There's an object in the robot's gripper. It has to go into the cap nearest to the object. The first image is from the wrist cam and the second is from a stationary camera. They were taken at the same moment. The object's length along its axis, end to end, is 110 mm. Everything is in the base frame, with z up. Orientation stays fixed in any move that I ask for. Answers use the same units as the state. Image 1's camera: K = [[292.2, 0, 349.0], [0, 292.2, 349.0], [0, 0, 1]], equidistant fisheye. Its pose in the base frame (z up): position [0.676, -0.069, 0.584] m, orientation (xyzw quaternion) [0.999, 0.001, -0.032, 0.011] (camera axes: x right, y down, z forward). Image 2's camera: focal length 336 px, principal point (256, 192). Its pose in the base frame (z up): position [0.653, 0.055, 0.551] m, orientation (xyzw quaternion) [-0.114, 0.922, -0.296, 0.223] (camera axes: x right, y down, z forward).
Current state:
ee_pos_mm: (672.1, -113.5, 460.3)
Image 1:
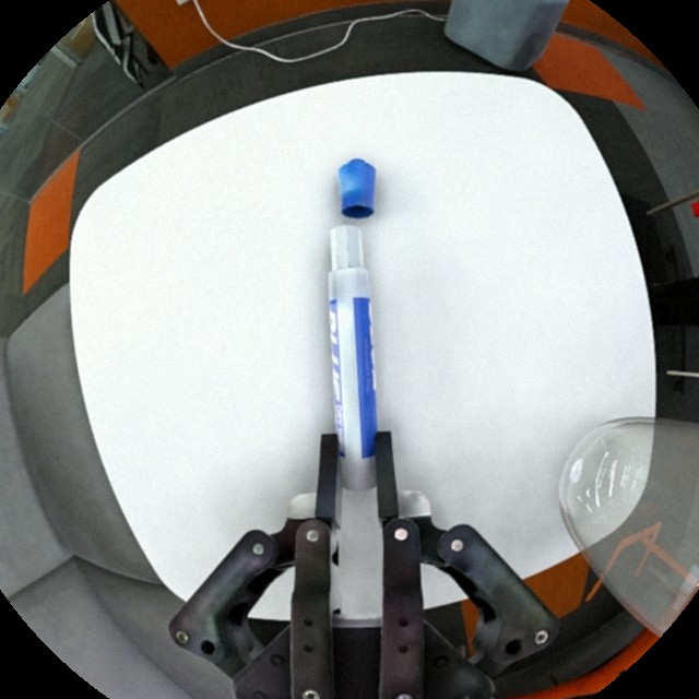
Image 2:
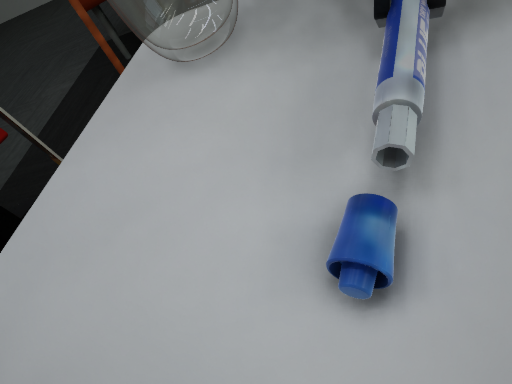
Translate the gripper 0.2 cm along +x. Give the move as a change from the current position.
(2.0, 0.0, 0.0)
